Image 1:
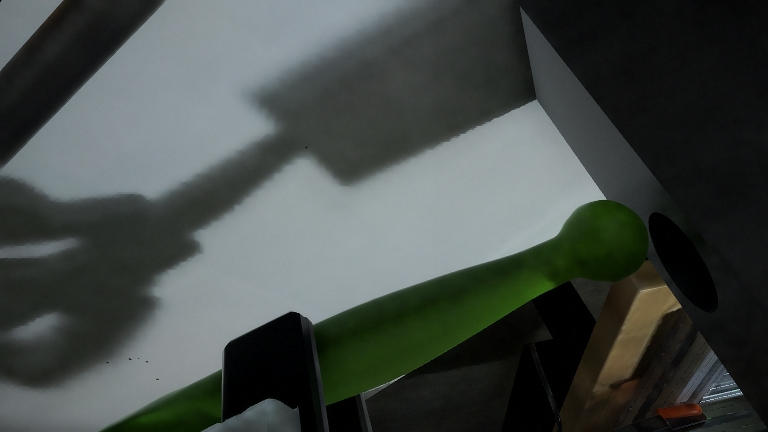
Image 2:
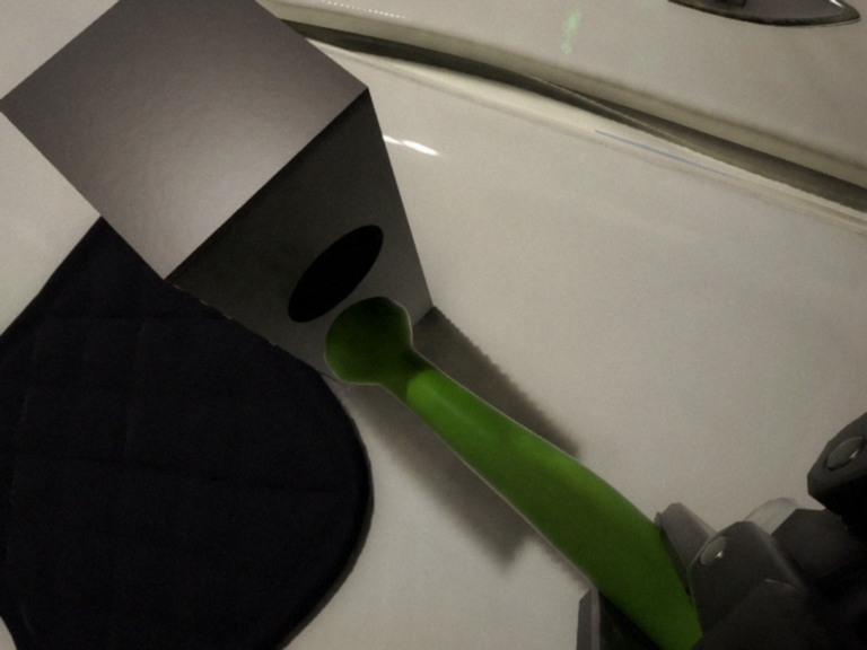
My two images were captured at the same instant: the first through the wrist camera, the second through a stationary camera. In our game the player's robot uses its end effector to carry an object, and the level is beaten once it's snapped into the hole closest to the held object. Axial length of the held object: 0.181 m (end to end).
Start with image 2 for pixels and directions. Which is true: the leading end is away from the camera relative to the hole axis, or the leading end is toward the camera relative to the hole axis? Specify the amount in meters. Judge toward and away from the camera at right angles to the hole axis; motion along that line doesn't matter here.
Away, 0.008 m
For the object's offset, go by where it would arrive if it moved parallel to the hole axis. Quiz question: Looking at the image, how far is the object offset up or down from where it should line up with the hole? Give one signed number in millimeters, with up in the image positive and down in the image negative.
-6 mm
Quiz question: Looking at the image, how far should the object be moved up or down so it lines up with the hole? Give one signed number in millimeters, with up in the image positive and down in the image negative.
+6 mm
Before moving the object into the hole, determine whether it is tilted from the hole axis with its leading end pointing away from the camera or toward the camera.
Toward
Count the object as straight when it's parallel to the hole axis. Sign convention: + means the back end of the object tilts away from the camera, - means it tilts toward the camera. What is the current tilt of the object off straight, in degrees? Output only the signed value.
+3
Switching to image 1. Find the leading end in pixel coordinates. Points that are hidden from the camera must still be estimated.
(644, 225)
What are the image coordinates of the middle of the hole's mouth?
(680, 262)
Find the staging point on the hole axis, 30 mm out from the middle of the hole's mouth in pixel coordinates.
(548, 322)
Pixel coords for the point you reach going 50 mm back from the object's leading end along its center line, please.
(428, 314)
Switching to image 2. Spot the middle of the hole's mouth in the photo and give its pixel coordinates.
(338, 274)
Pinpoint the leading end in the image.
(340, 314)
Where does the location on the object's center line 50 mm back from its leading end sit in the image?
(513, 475)
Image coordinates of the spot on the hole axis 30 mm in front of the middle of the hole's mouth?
(444, 370)
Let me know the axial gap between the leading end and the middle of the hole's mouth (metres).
0.003 m
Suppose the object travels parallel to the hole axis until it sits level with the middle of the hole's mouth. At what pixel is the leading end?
(330, 306)
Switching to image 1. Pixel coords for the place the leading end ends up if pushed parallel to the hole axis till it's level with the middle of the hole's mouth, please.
(658, 219)
